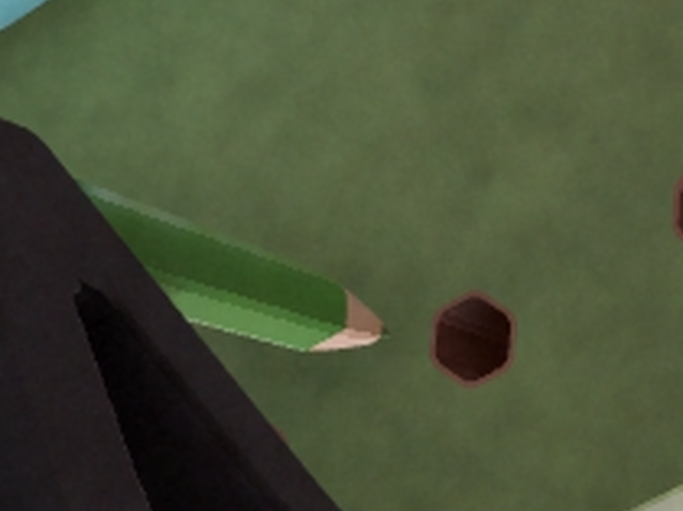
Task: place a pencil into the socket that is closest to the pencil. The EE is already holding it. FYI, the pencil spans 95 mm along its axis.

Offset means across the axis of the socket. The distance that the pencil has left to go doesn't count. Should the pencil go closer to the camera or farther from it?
Closer

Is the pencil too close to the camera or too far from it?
Too far

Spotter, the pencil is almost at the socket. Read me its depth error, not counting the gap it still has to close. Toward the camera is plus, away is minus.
-6 mm

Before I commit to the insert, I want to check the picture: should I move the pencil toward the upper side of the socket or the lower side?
Move it toward the upper side in the picture.

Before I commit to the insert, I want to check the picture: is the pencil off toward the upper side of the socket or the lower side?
It's off toward the lower side in the picture.
